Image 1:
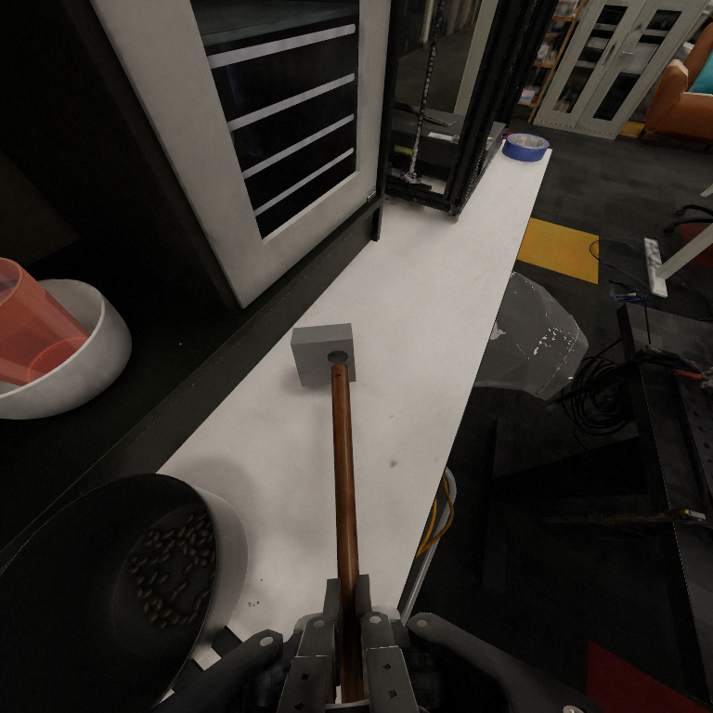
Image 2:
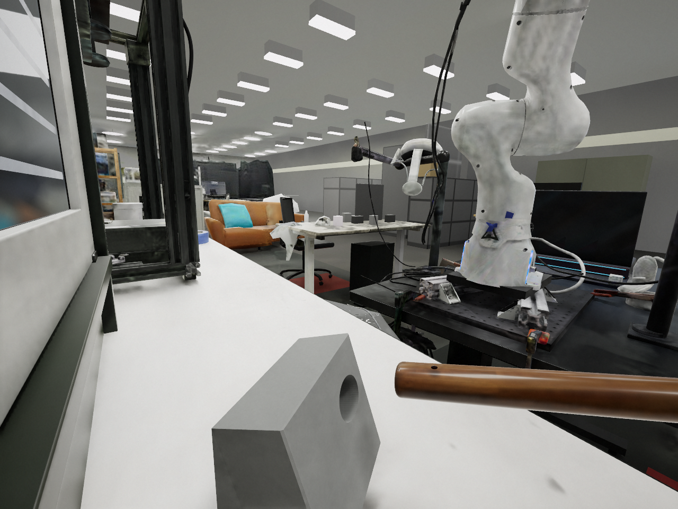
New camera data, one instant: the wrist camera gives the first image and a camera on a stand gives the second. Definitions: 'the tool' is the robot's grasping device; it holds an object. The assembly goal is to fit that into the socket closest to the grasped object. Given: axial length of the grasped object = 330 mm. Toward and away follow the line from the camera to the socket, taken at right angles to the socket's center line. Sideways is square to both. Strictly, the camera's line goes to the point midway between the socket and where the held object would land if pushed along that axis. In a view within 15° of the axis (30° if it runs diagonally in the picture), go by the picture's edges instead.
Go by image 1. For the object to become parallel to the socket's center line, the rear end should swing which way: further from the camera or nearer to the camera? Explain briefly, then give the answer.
If it were straight, the object would be seen about 42° from end-on
It's seen about 49° from end-on
Its rear end leans 49 - 42 = 7° further from the camera, so its leading end points nearer to the camera
Final answer: nearer
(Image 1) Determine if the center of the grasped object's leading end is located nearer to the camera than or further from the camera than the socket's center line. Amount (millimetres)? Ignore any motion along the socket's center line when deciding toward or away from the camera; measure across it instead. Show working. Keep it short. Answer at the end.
Image 1: leading end at x=339, y=366, socket at x=337, y=357
Image 2: leading end at x=396, y=378, socket at x=349, y=397
Let g be the gap along the axis, d the offset away from image 1's camera, and s the offset to the right in image 1
s ≈ 1.7 mm
In image 1 it looks 9.2 mm out along the axis: 0.64 g + 0.77 d = 9.2
In image 2 it looks 19.5 mm out along the axis: 0.91 g + 0.22 d + 0.35 s = 19.5
Solving: g = 22.4 mm, d = -6.7 mm
Final answer: 6.7 mm nearer
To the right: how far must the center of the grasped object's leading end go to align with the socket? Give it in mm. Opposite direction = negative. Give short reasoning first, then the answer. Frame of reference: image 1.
Leading end at x=339, y=366, socket at x=337, y=357
Gap along the axis ≈ 22.4 mm
Pushed straight in, it lands at x=339, y=351
Its miss has a component of 1.7 px to the right
Scale that way ≈ 0.98 px/mm
Offset = 1.7 / 0.98 = 1.7 mm
Final answer: -1.7
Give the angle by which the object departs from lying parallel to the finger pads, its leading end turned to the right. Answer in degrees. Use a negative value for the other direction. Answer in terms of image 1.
-1
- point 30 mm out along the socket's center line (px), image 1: x=338, y=377
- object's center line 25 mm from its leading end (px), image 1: x=340, y=387
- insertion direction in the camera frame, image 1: [-0.08, -0.64, 0.76]
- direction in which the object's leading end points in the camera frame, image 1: [-0.07, -0.73, 0.68]
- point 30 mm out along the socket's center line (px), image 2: x=418, y=396
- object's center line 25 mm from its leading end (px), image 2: x=461, y=383
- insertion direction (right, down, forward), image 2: [-0.90, 0.20, 0.40]
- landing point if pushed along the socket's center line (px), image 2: x=347, y=380
